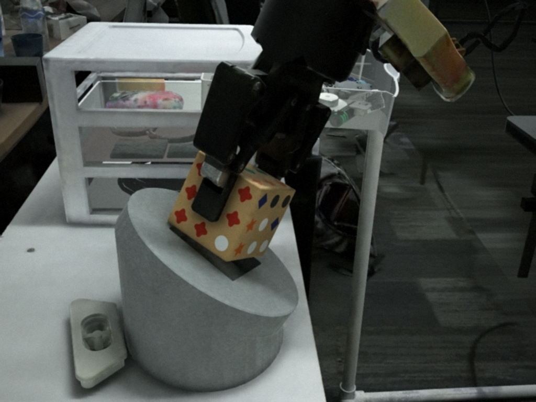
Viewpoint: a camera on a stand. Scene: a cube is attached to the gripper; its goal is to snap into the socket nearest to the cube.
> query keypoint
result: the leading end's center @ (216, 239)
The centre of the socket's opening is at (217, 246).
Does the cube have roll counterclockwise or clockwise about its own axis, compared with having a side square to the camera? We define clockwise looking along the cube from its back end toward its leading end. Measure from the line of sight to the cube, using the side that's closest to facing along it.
Clockwise
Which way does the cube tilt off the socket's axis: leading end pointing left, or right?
Right
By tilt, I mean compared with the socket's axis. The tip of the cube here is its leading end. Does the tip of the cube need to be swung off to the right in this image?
No.
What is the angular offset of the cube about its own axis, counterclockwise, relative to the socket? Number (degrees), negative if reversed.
-10
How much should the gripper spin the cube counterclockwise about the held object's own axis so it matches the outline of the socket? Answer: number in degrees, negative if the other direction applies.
10
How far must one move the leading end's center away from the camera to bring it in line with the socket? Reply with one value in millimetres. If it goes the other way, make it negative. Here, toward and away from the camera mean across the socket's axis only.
1.5
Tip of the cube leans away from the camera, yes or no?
No
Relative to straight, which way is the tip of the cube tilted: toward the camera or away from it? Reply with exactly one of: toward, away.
toward
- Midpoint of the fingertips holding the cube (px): (224, 220)
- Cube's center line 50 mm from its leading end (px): (244, 180)
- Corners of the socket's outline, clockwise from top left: (168, 227), (204, 216), (261, 263), (232, 281)
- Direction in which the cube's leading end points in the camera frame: [-0.43, 0.88, 0.21]
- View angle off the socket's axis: 67 degrees
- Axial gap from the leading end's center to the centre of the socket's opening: 5.1 mm
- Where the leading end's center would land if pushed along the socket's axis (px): (213, 244)
